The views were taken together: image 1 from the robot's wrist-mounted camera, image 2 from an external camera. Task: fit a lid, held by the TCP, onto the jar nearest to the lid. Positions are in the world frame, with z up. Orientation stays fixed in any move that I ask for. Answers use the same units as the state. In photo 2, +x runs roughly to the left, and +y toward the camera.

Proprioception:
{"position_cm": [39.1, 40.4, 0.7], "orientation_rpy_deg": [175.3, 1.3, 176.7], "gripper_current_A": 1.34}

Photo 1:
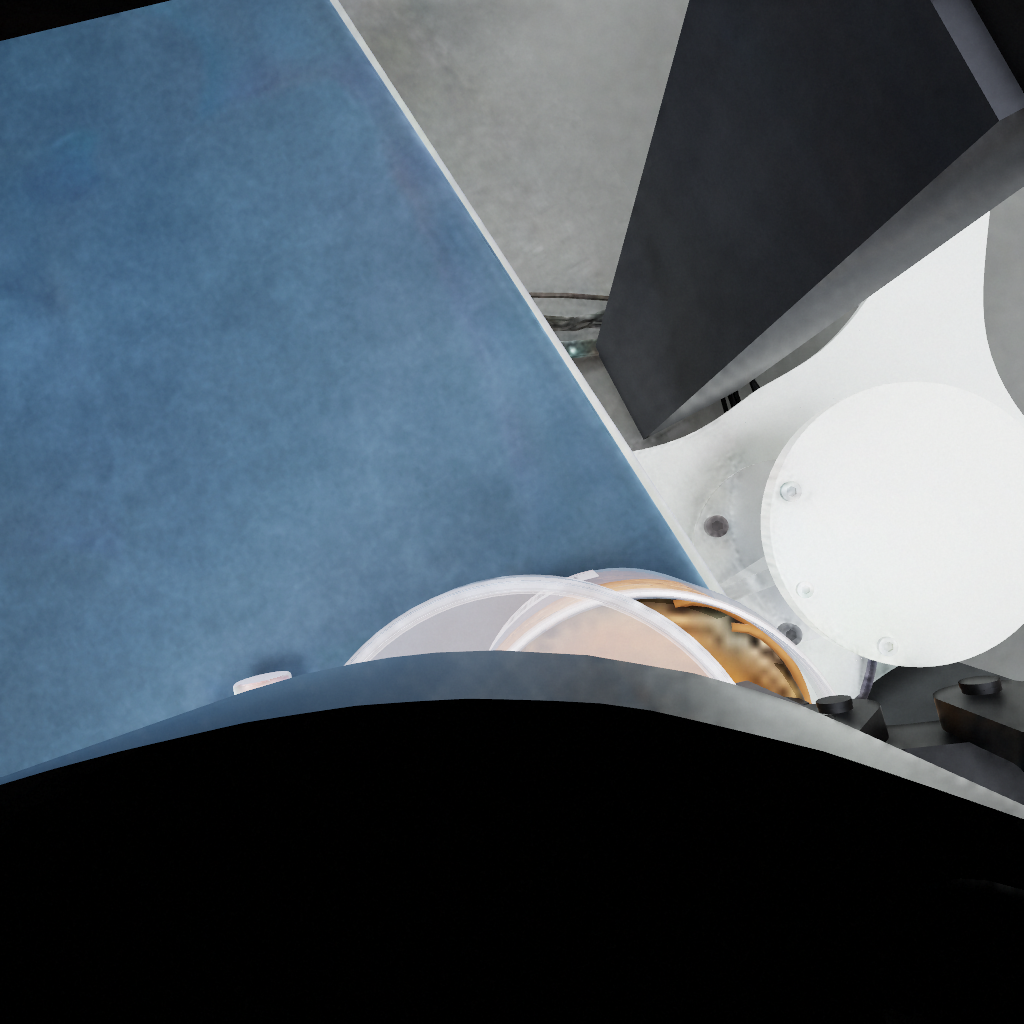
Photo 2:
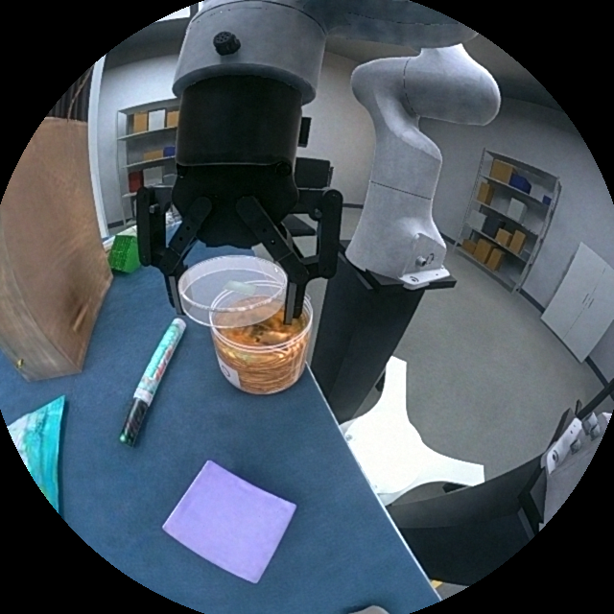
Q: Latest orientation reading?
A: [175.3, 1.3, 176.7]

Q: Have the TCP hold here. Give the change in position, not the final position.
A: [0.0, 0.0, 0.0]

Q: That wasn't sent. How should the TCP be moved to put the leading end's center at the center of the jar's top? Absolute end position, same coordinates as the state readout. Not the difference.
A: [36.9, 41.2, 0.0]
